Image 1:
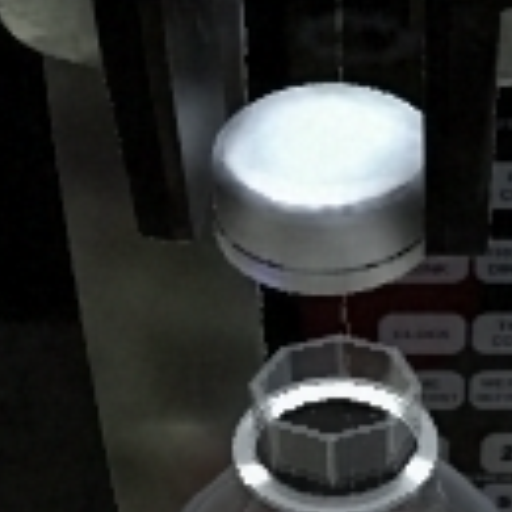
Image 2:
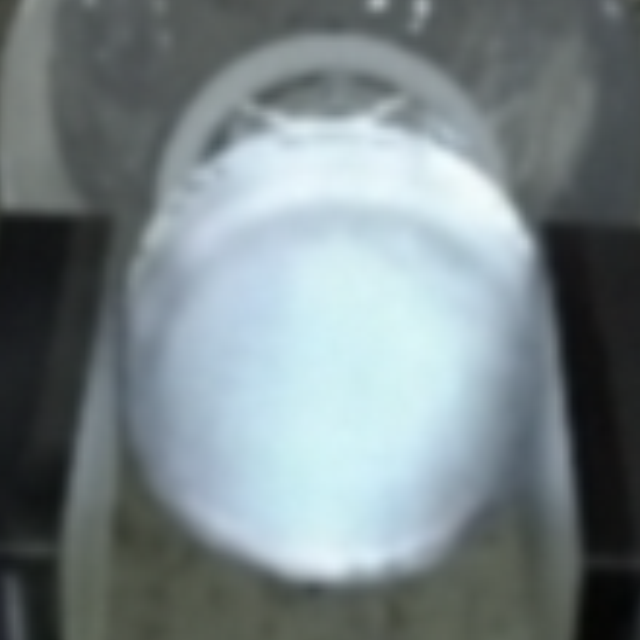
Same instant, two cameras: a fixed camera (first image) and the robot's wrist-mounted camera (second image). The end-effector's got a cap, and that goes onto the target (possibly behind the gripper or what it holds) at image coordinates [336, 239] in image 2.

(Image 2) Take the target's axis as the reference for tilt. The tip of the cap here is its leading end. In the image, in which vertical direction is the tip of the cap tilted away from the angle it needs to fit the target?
Up
